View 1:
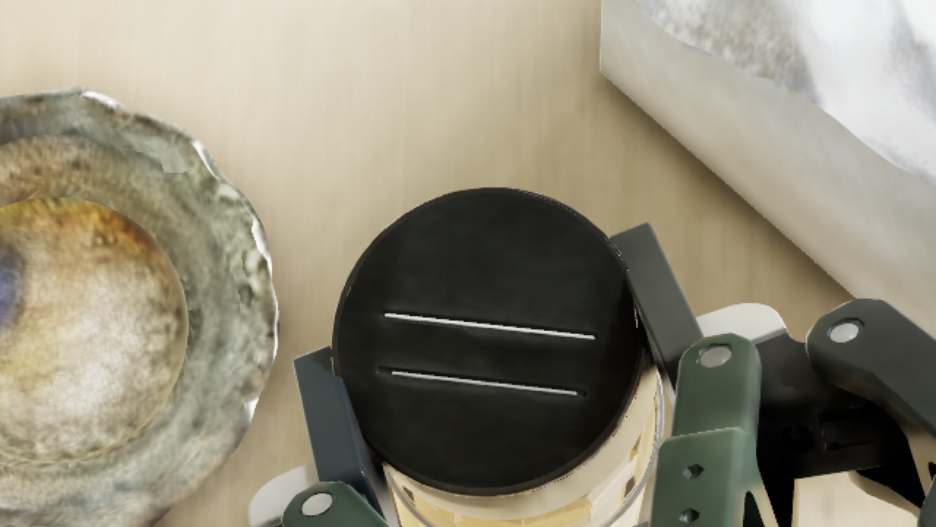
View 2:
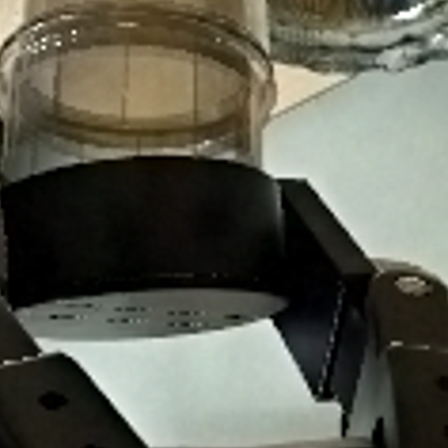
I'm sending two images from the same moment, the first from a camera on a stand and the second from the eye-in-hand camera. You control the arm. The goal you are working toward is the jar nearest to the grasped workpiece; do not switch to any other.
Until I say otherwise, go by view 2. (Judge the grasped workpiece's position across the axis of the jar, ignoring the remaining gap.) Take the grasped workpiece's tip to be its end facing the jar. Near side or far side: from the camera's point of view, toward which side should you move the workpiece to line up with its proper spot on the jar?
Near side
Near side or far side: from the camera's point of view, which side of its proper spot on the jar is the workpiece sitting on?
Far side
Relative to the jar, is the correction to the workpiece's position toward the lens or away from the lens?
Toward the lens
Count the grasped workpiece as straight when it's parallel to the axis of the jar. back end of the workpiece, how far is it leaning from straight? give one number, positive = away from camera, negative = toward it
+3°
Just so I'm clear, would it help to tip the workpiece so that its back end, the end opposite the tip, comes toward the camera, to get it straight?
Yes
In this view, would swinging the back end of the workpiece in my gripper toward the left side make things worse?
No
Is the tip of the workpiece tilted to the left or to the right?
The tip is tilted to the left.
